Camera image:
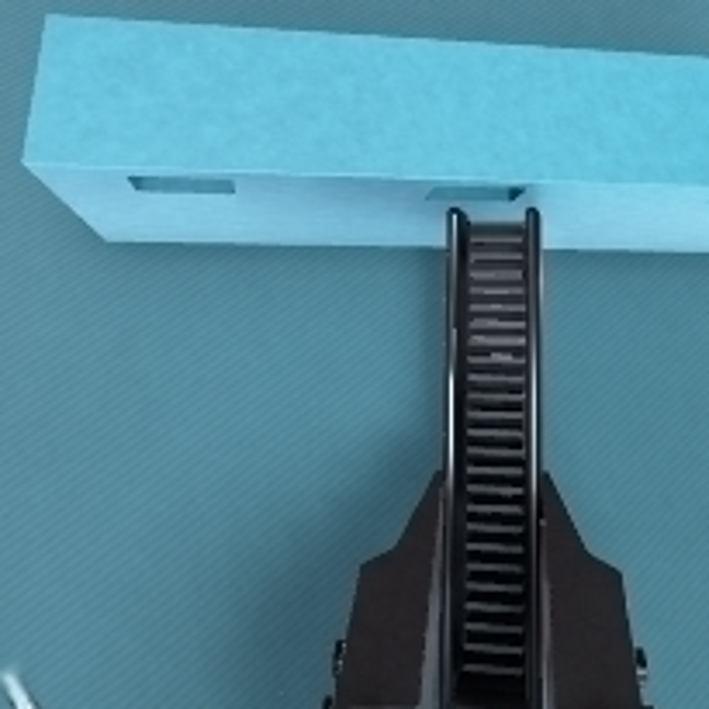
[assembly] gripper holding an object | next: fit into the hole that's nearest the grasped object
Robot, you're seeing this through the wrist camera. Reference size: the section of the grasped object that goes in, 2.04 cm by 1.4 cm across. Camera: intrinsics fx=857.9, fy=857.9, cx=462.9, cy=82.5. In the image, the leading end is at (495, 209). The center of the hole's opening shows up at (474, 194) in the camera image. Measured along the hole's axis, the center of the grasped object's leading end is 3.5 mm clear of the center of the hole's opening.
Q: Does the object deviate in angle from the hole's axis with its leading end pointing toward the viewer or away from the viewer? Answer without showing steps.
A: Toward

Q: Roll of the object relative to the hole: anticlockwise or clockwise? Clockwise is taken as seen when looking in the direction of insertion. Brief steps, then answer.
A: Across its leading end, its midline runs from (451, 209) to (540, 209)
Matched to the hole, that would run from (451, 207) to (538, 210)
So it's rolled about 20° anticlockwise
=> Anticlockwise

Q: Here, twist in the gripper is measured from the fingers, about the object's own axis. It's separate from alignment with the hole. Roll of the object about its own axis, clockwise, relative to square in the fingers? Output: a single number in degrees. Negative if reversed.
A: -6
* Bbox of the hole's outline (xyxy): [423, 185, 528, 202]
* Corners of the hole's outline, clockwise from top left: (434, 185), (528, 188), (511, 202), (423, 199)
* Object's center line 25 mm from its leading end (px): (495, 323)
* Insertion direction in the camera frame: [-0.02, -0.94, 0.34]
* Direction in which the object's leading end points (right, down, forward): [0.01, -0.97, 0.25]
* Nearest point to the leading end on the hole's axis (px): (475, 209)
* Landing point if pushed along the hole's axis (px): (495, 194)
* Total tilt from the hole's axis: 6°
